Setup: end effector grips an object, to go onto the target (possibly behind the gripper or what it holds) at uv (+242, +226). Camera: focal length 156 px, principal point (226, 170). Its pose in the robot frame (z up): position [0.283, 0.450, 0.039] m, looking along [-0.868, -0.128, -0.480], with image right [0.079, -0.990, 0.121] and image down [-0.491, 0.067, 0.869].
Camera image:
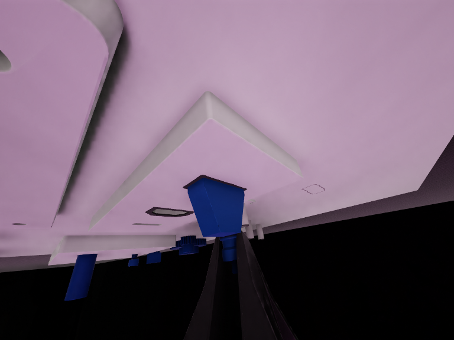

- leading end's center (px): (229, 233)
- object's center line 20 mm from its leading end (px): (235, 269)
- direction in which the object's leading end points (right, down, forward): [-0.15, -0.89, 0.43]
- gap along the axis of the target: 3.0 mm
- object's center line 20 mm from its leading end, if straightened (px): (234, 270)
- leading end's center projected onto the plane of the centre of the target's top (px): (229, 228)

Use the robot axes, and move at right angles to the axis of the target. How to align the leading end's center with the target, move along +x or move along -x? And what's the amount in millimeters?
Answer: Hard to tell from this view: somewhere between 6.0 mm -x and 6.0 mm +x. I'd look again from closer, or from another side.

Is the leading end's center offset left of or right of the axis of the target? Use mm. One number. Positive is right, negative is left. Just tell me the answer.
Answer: -9.0

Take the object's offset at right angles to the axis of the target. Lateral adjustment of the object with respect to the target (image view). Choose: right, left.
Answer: Right

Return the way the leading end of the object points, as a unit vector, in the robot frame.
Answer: [0.06, 0.03, -1.00]

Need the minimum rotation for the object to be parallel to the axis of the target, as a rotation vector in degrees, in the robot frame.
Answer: [-2, 3, 0]

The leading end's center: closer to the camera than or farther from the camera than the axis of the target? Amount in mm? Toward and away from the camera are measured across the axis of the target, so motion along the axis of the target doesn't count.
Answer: Hard to tell from this view: somewhere between 9.0 mm closer and 8.0 mm farther. A closer look or another angle would help.
